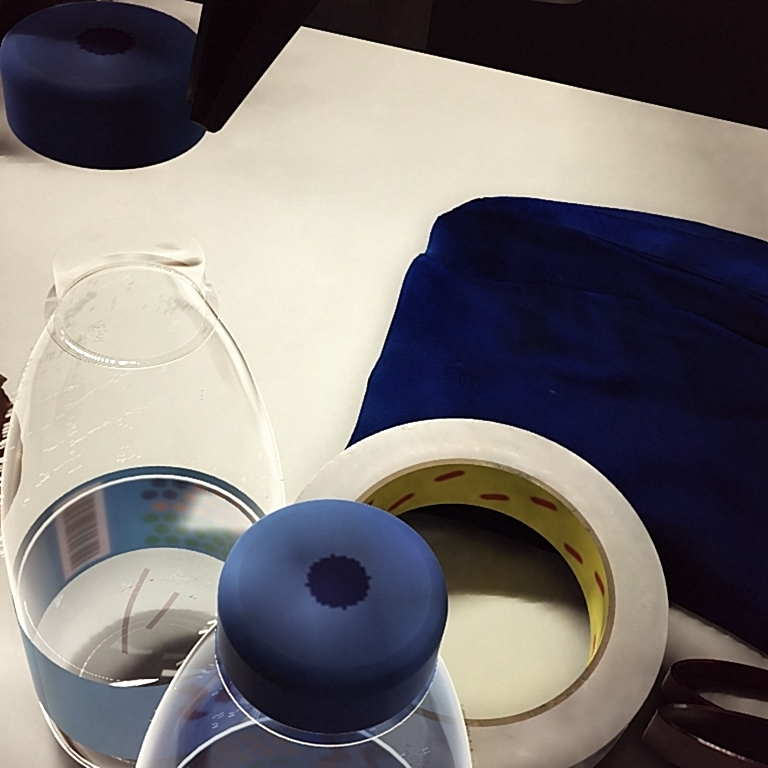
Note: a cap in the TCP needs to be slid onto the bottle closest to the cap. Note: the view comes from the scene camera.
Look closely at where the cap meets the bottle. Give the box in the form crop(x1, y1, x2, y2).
crop(0, 0, 460, 460)
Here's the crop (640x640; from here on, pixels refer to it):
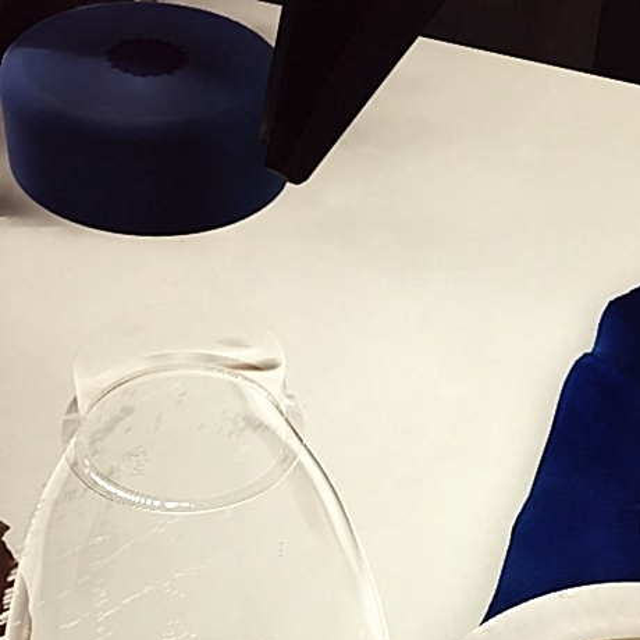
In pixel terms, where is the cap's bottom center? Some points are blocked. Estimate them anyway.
(153, 161)
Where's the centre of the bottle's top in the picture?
(185, 424)
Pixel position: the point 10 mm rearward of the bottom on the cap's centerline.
(149, 82)
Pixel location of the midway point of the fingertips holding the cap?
(134, 154)
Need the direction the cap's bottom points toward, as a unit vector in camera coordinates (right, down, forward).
[-0.13, 0.70, 0.70]
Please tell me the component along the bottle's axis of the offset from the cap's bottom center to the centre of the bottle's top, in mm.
41.0
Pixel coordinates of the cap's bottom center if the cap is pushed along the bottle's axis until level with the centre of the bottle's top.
(173, 429)
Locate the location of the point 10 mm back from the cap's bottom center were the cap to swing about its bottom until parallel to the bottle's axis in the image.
(147, 81)
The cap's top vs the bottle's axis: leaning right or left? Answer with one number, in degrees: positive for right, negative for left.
0.9
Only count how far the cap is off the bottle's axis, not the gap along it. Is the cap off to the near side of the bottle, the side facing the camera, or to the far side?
near
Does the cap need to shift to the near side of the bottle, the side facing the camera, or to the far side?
far
